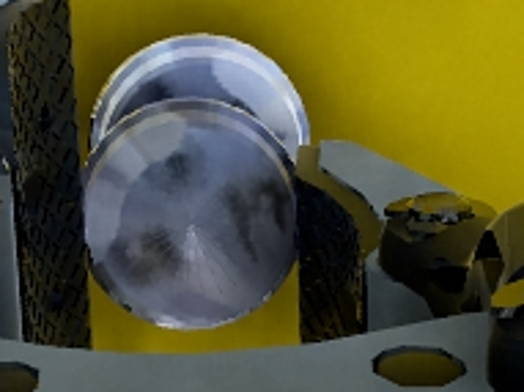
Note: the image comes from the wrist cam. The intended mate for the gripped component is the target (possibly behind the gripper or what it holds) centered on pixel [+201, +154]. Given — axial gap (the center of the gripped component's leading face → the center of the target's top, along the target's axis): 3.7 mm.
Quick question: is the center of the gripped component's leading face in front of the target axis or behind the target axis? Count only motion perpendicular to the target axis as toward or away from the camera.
Behind

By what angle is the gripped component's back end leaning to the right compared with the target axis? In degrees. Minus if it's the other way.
-0.1
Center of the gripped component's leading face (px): [189, 209]
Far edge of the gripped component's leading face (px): [198, 321]
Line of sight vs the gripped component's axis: 13.6°
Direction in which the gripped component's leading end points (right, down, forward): [0.01, -0.04, 1.00]
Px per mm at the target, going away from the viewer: 8.4
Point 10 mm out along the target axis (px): [203, 178]
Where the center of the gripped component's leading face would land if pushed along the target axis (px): [188, 199]
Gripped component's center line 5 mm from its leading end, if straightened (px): [190, 222]
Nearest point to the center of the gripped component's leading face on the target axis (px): [202, 162]
